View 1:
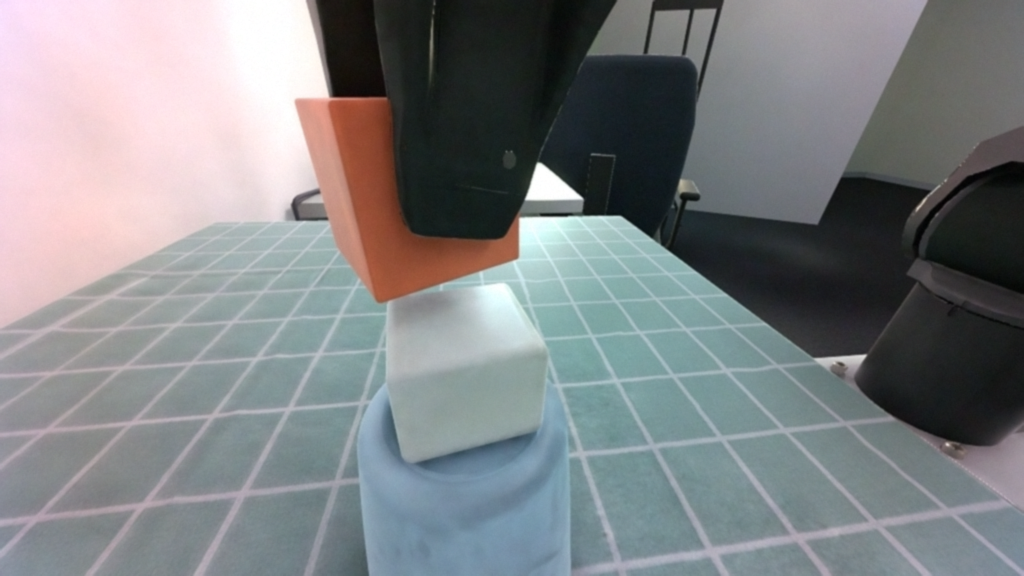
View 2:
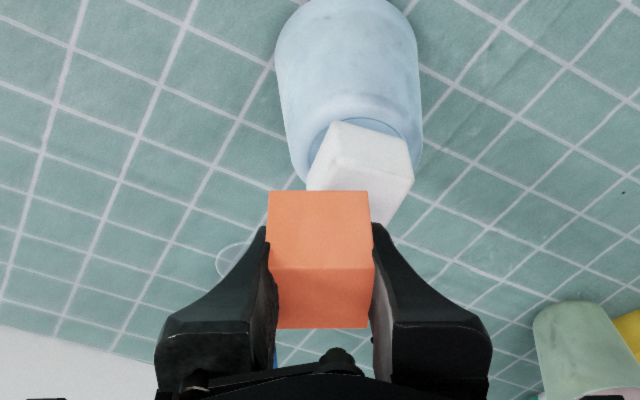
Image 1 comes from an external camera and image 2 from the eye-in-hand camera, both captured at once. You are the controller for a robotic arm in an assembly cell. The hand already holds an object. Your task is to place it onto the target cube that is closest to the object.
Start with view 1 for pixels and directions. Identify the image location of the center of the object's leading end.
(425, 254)
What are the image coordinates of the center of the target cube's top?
(460, 318)
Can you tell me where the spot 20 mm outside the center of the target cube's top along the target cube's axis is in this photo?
(455, 240)
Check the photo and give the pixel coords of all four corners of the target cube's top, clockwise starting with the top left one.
(387, 294), (507, 279), (551, 348), (386, 380)
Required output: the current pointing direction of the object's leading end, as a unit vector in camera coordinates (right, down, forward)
[0.00, 0.87, 0.50]
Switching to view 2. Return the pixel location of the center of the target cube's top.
(359, 202)
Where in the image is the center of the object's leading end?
(317, 223)
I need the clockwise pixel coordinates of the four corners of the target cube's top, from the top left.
(336, 160), (416, 181), (380, 238), (306, 221)
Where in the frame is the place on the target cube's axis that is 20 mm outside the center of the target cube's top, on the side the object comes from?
(363, 239)
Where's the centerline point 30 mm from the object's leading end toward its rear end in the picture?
(318, 288)
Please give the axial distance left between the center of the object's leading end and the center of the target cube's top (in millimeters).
10.8 mm
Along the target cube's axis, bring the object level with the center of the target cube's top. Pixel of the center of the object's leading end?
(317, 203)
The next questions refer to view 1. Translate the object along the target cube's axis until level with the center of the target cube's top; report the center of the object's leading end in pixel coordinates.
(429, 290)
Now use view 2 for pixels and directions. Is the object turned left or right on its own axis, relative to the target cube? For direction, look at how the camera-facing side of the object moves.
Left
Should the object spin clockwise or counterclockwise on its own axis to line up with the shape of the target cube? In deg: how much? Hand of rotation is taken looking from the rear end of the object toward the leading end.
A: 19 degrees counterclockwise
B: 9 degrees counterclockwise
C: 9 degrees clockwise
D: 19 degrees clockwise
D
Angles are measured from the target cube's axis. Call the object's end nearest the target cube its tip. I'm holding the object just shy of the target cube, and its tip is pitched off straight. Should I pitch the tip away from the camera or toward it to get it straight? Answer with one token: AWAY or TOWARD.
AWAY
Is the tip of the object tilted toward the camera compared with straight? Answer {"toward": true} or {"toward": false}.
{"toward": true}
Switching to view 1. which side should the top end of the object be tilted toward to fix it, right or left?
right
